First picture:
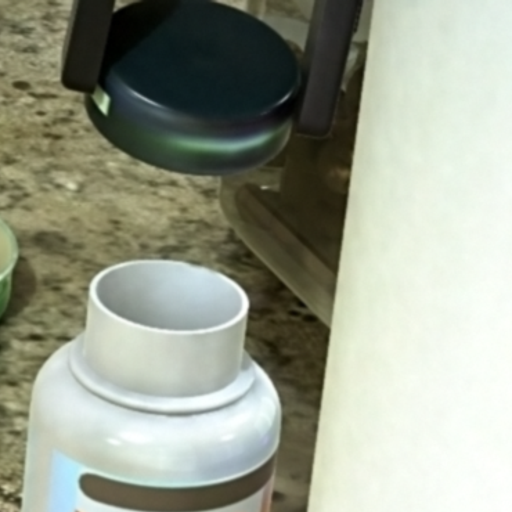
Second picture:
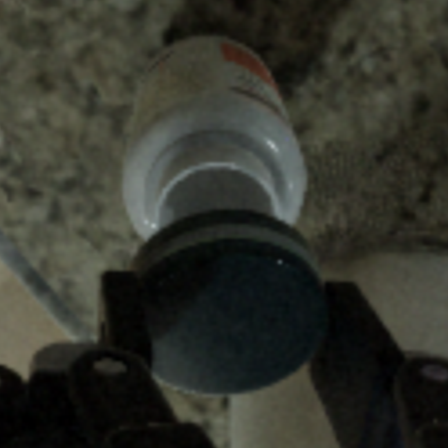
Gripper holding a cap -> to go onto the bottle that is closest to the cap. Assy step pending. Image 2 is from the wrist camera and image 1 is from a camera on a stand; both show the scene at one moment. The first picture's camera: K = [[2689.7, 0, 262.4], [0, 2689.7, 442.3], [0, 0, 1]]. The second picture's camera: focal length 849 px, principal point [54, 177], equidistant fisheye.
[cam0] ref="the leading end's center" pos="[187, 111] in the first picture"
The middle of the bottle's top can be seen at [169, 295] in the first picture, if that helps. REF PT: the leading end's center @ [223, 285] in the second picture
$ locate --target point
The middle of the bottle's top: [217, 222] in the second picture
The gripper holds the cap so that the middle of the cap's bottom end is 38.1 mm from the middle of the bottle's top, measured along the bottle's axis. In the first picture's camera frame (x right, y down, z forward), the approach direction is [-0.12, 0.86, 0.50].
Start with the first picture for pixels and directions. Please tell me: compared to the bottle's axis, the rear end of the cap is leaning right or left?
right
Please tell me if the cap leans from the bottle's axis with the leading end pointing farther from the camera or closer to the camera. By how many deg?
farther, 12.9°
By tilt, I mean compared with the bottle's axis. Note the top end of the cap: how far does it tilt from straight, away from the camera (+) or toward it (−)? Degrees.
-12.9°
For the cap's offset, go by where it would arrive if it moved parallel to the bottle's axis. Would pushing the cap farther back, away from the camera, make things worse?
Yes
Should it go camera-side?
Yes.
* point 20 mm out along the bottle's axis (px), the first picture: [179, 204]
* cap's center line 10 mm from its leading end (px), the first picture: [195, 69]
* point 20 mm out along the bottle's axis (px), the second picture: [220, 259]
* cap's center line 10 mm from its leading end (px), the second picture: [226, 320]
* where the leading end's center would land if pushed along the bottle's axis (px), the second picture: [216, 210]
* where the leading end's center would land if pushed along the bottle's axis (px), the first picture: [167, 288]
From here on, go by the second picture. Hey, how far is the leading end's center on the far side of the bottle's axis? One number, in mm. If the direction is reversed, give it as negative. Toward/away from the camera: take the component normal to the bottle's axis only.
-3
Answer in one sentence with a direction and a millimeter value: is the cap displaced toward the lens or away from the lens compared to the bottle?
It is displaced 3 mm toward the lens.
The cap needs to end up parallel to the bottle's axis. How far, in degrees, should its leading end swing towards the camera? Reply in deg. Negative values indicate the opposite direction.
-13.6
